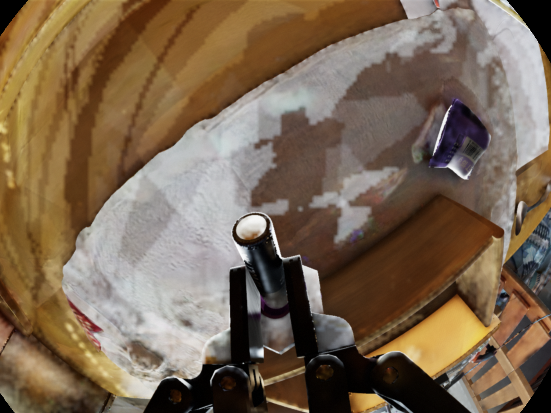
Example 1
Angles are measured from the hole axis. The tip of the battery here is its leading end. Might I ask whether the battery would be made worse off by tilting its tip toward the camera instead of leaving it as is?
Yes
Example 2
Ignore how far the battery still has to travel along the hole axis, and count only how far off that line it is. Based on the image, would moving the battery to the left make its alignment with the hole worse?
No
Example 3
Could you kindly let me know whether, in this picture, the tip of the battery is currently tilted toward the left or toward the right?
The tip is tilted toward the right.
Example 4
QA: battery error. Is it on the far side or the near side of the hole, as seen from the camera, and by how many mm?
Far side, 0.8 mm
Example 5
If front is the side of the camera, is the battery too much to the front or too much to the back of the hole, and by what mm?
Too much to the back, 0.8 mm.
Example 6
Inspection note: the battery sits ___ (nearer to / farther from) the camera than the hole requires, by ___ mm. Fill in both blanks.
Farther from, 0.8 mm
